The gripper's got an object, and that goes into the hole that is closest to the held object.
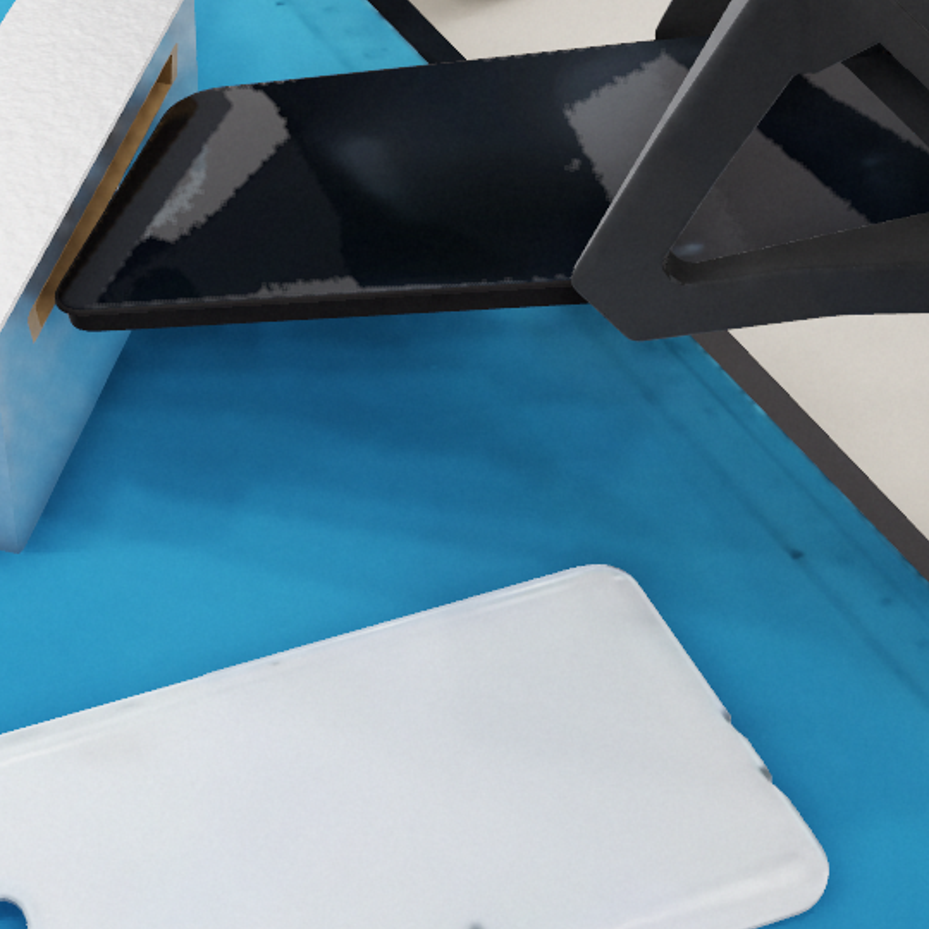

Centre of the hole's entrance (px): [109, 184]
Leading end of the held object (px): [115, 205]
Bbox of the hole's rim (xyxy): [37, 52, 173, 330]
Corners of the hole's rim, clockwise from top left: [171, 52], [173, 81], [40, 330], [37, 300]
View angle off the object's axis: 64°
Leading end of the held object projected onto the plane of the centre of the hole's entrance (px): [108, 203]
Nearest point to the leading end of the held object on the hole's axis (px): [116, 186]
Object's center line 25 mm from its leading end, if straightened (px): [248, 225]

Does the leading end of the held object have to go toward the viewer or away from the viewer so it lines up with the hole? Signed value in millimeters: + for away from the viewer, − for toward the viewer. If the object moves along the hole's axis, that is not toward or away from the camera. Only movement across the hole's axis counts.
-1.3

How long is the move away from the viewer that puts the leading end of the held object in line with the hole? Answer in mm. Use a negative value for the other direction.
-1.3

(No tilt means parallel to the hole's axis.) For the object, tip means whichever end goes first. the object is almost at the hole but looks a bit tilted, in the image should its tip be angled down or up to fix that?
its tip should be angled up.

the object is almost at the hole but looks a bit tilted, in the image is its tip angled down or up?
its tip is angled down.

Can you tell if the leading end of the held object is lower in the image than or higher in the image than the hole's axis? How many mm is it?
Lower, 3.4 mm

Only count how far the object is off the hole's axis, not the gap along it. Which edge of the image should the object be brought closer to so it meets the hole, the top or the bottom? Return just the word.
top

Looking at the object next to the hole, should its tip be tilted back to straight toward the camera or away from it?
Its tip should be tilted back toward the camera.

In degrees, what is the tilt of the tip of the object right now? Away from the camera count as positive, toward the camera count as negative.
+10°

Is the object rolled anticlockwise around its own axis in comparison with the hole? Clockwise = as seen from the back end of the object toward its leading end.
No

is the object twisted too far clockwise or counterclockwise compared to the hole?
clockwise
